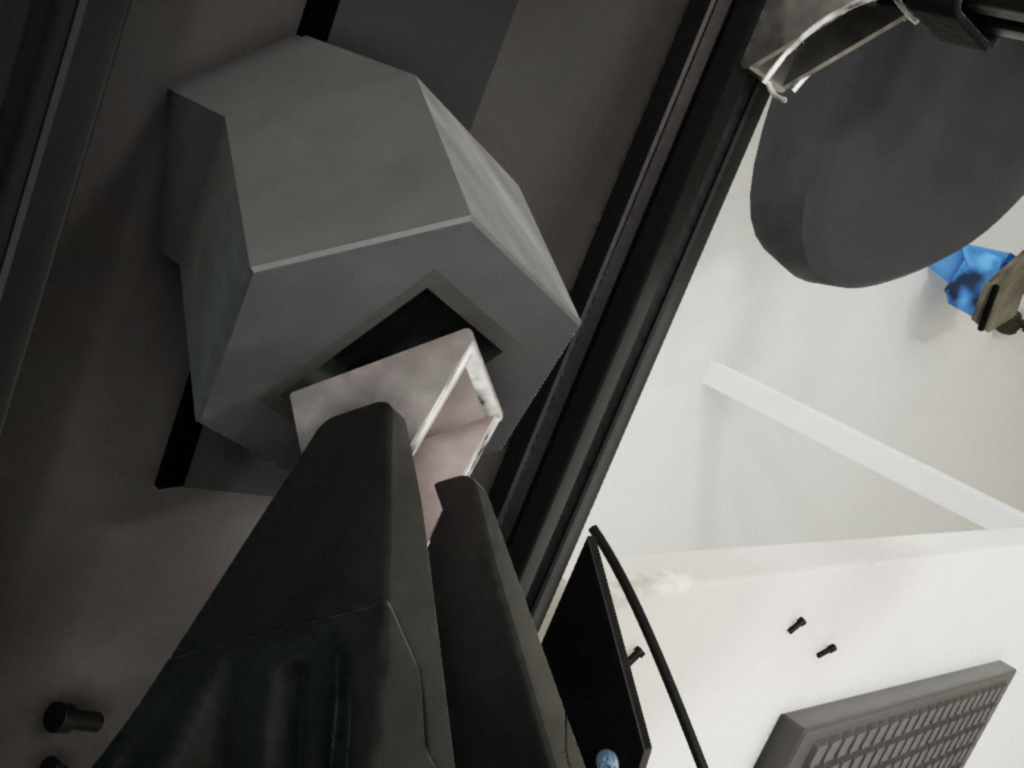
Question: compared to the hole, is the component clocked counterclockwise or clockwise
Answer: clockwise
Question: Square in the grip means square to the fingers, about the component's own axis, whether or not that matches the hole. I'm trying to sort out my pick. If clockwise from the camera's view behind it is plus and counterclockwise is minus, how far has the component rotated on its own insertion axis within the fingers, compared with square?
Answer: 15°
